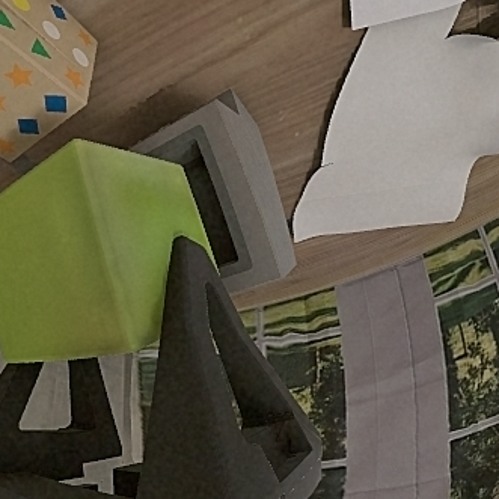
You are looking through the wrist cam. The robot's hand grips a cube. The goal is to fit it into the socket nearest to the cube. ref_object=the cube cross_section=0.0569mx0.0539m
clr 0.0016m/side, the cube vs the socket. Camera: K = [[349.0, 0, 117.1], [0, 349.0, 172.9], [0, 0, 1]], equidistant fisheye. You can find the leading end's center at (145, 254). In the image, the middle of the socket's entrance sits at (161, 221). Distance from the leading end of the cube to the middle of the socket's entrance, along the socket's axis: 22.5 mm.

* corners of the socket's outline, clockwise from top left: (98, 188), (195, 137), (239, 261), (129, 294)
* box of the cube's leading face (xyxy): [81, 163, 229, 329]
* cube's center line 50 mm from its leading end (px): (49, 266)
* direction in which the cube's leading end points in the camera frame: [0.62, 0.10, 0.78]
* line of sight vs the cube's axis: 34.3 deg
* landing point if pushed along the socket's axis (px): (172, 248)
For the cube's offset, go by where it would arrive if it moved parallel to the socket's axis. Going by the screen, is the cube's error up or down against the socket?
The error is down on the screen.
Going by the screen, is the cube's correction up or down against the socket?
The correction is up on the screen.
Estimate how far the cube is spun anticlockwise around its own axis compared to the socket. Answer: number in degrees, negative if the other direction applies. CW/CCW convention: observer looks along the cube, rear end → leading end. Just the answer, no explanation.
1.2
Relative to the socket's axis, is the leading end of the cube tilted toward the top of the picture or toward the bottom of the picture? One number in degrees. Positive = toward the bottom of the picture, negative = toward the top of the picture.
1.8
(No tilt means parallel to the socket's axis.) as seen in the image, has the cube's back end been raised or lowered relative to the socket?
it's been raised.
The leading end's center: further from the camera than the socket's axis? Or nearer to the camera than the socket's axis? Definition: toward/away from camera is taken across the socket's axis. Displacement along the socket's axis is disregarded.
nearer
